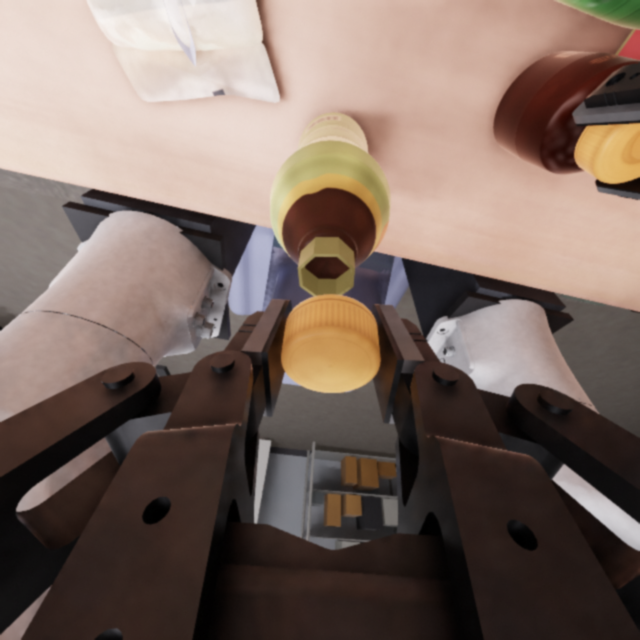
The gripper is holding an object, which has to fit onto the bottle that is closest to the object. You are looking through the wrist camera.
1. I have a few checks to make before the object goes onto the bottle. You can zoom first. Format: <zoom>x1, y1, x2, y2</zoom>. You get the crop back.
<zoom>230, 240, 450, 460</zoom>
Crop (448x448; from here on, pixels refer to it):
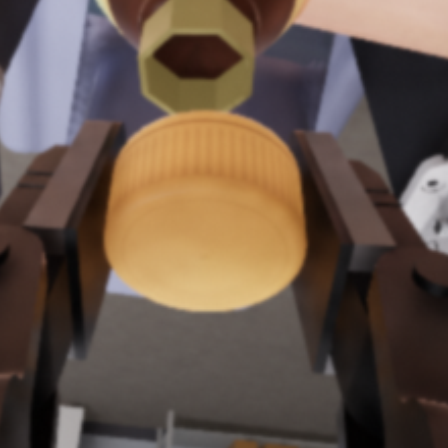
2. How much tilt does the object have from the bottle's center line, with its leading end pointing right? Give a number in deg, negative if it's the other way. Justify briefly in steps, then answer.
Leading end at [205, 183]
10 mm back along its center line: [204, 226]
If it were straight, that would be at [203, 231]
The difference has a component of 0.0 px right
At about 6.29 px/mm, that's 0.0 / 6.29 = 0.0 mm
Its rear end leans asin(0.0 / 10) = 0° that way
Answer: 0
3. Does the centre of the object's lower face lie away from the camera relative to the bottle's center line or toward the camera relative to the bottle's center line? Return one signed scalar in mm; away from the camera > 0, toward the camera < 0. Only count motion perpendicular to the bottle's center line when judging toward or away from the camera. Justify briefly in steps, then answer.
Leading end at [205, 183], bottle at [195, 77]
Gap along the axis ≈ 31.2 mm
Pushed straight on, it lands at [209, 70]
Its miss has a component of 7.2 px toward the camera
Scale that way ≈ 3.7 px/mm
Offset = 7.2 / 3.7 = 1.9 mm
Answer: -1.9
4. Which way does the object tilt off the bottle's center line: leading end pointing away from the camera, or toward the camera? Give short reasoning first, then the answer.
Leading end at [205, 183]
10 mm back along its center line: [204, 226]
If it were straight, that would be at [203, 231]
The difference has a component of 4.7 px toward the camera
At about 3.58 px/mm, that's 4.7 / 3.58 = 1.3 mm
Its rear end leans asin(1.3 / 10) = 7° that way, so its leading end points away from the camera
Answer: away
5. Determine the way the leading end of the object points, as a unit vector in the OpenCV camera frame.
[0.05, -0.65, 0.76]
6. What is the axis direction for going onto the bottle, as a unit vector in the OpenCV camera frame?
[0.05, -0.75, 0.66]
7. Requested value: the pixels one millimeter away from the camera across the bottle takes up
3.6
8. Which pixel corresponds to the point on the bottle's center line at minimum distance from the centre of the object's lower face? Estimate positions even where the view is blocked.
[189, 189]
